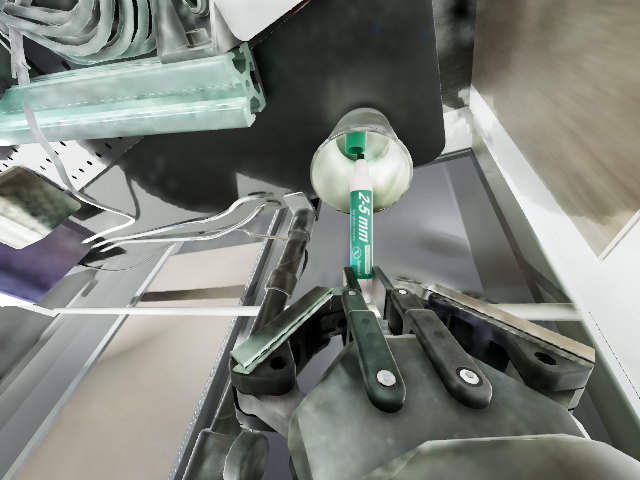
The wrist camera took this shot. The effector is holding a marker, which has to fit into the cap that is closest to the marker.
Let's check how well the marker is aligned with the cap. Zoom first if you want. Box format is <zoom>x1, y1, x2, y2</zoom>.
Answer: <zoom>310, 100, 410, 200</zoom>
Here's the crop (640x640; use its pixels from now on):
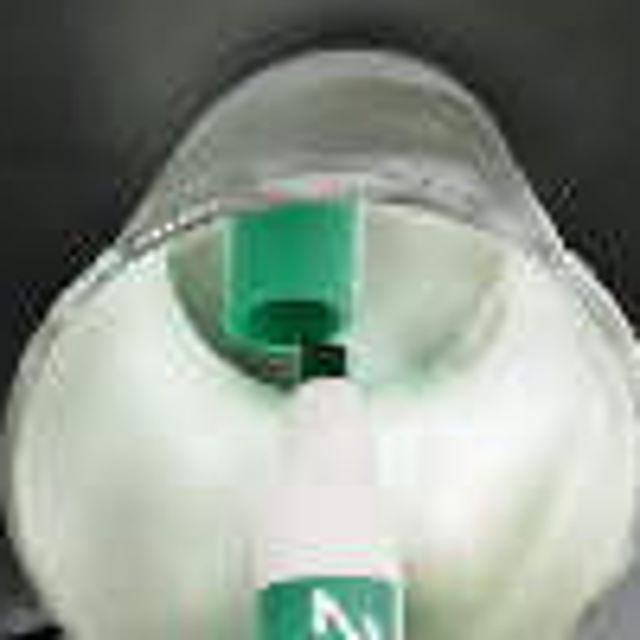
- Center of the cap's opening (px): (289,322)
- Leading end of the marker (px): (320,336)
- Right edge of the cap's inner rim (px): (341,319)
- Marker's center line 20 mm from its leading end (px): (321,502)
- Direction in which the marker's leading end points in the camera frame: [0.00, -1.00, 0.02]
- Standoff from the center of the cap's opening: 4.0 mm
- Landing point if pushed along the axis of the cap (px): (321,304)

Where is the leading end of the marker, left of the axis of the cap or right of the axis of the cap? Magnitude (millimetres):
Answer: 3.8 mm right

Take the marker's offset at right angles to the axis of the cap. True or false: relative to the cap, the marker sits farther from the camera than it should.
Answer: False
